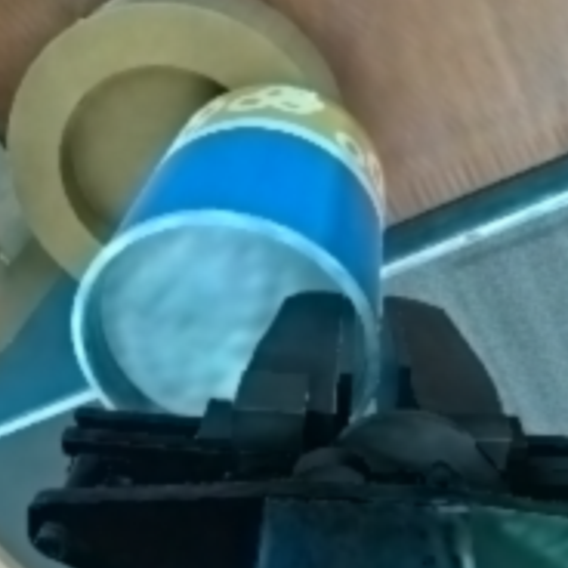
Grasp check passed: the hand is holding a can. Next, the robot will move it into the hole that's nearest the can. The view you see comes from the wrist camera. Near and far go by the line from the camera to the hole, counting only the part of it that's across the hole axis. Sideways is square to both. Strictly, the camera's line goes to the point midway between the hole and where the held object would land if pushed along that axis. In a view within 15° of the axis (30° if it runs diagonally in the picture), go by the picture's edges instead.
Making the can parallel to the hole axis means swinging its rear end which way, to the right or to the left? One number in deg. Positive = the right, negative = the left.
0
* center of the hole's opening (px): [164, 175]
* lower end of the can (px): [275, 188]
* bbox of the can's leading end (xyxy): [169, 84, 384, 280]
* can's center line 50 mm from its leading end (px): [244, 281]
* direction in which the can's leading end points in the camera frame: [0.02, -0.56, 0.83]
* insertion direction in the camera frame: [0.03, -0.56, 0.83]
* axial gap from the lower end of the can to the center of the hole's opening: 3 mm
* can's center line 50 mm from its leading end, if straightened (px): [243, 282]
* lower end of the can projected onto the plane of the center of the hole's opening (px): [276, 184]
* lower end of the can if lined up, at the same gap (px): [162, 179]
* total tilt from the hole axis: 0°
